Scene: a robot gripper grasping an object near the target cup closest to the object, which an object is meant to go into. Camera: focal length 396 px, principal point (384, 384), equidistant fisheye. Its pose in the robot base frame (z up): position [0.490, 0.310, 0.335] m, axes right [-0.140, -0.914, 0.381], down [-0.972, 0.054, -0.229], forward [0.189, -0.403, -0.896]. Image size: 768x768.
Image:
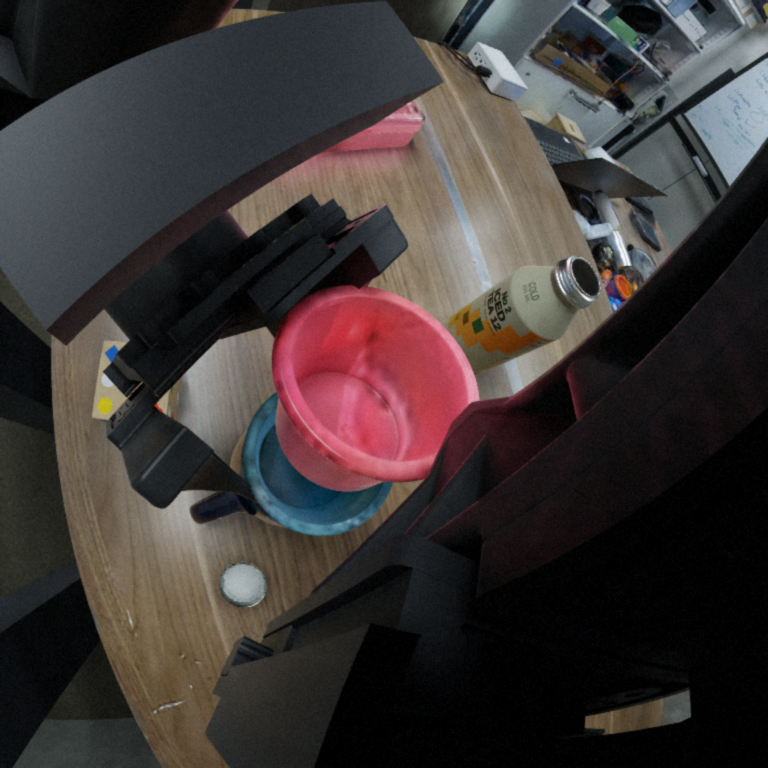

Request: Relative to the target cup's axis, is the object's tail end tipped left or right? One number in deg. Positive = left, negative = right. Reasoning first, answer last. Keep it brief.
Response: Leading end at (339, 428)
30 mm back along its center line: (367, 393)
If it were straight, that would be at (365, 417)
The difference has a component of 3.9 px right
At about 2.81 px/mm, that's 3.9 / 2.81 = 1.4 mm
Its tail end leans asin(1.4 / 30) = 3° that way, so its leading end points left
=> -3

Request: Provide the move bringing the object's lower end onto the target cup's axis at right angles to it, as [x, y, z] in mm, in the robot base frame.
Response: [-9.5, 0.3, 0.0]

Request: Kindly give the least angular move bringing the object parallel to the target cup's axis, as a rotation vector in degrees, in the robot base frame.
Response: [-5, -16, 0]

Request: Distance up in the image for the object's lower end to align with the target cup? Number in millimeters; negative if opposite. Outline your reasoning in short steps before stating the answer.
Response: Leading end at (339, 428), target cup at (323, 456)
Gap along the axis ≈ 30.9 mm
Pushed straight in, it lands at (321, 436)
Its miss has a component of 19.7 px up in the image
Scale that way ≈ 2.09 px/mm
Offset = 19.7 / 2.09 = 9.4 mm
=> -9.4

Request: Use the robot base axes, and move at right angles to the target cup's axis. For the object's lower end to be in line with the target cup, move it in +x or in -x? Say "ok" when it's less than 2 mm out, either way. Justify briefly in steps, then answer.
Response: Move right ≈ 1.1 mm, along [-0.15, -0.99, 0.00]
Move down in the image ≈ 9.4 mm, along [-0.99, 0.15, 0.00]
x: 1.1 × -0.15 + 9.4 × -0.99 = -9.5 mm
=> -x

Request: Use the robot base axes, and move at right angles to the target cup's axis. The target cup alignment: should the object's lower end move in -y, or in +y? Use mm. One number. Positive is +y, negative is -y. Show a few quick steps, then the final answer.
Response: Move right ≈ 1.1 mm, along [-0.15, -0.99, 0.00]
Move down in the image ≈ 9.4 mm, along [-0.99, 0.15, 0.00]
y: 1.1 × -0.99 + 9.4 × 0.15 = 0.3 mm
=> 0.3

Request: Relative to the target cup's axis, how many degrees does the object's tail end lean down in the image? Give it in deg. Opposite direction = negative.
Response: -17

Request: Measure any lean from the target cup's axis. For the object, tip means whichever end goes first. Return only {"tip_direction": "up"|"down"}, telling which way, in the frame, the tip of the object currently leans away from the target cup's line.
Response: {"tip_direction": "down"}

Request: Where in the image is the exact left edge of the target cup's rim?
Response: (254, 452)

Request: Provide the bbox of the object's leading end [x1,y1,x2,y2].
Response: [275, 372, 399, 491]

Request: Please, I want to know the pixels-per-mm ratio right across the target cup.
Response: 2.0

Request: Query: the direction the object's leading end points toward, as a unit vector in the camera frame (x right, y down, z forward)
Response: [-0.41, 0.49, 0.77]

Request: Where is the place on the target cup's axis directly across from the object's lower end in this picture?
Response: (342, 452)
